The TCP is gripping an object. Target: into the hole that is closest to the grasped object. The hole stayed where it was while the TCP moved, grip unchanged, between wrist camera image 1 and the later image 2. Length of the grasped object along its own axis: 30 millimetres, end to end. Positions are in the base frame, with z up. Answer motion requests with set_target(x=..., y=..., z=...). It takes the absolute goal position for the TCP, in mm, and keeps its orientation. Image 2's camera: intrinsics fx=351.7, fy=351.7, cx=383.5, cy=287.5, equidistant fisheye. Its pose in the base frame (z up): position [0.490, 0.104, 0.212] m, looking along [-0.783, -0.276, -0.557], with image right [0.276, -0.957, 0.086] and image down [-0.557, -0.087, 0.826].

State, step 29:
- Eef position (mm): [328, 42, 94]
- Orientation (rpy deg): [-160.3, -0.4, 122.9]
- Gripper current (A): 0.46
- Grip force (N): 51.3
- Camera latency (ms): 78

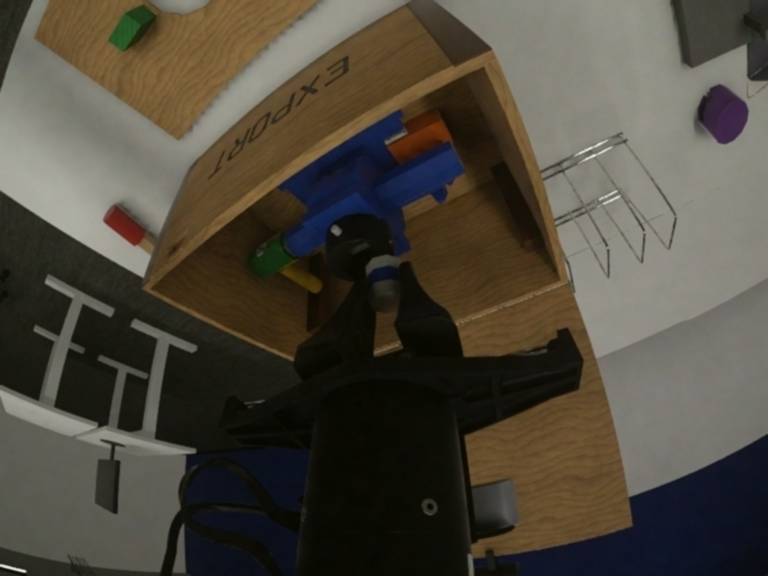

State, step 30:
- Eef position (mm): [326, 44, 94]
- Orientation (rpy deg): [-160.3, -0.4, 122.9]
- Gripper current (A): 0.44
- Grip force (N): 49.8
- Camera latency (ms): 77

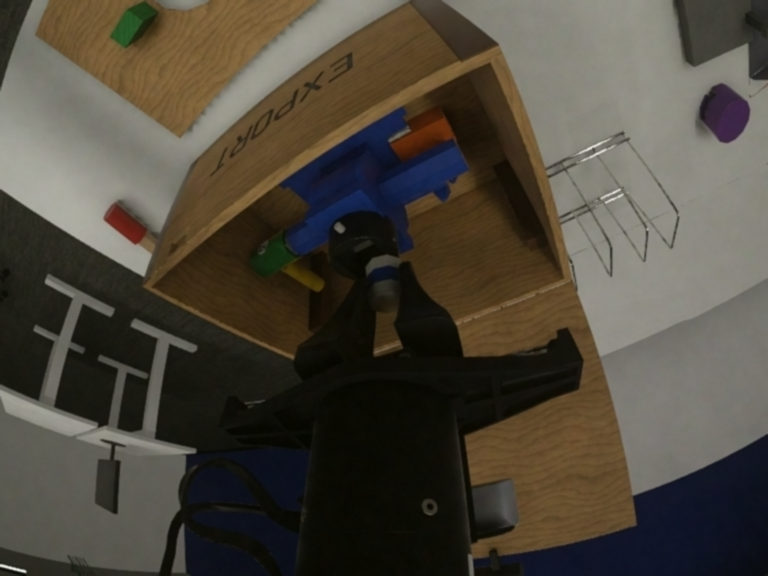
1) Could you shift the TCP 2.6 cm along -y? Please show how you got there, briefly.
Now at [326, 44, 94]
Move by [0, -26, 0]
x: 326 + 0 = 326
y: 44 - 26 = 18
z: 94 + 0 = 94
Final answer: set_target(x=326, y=18, z=94)
